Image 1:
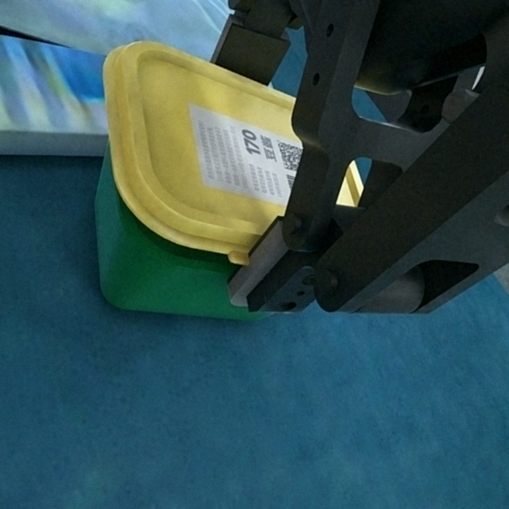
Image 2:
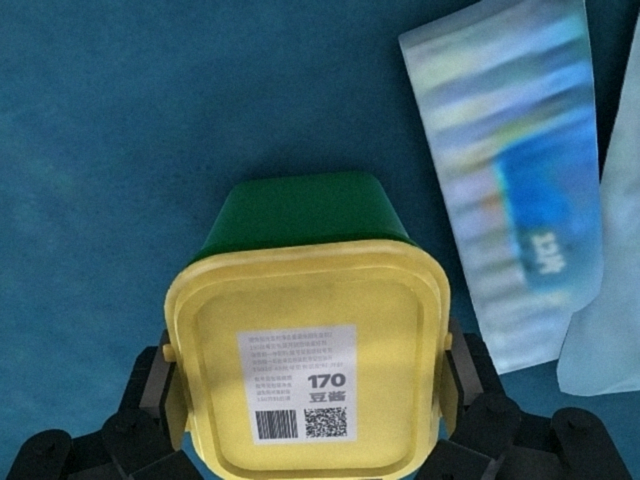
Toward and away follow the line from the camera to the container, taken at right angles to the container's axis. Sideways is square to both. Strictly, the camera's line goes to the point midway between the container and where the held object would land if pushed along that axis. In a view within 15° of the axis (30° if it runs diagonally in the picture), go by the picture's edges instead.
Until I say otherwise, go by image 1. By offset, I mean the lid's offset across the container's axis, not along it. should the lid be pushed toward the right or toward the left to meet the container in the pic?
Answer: toward the right
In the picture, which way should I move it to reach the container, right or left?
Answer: right
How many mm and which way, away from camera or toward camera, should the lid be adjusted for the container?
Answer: 2.4 mm away from the camera.
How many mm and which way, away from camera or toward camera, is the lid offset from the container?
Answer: 2.4 mm toward the camera.
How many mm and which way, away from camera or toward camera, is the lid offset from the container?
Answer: 2.4 mm toward the camera.
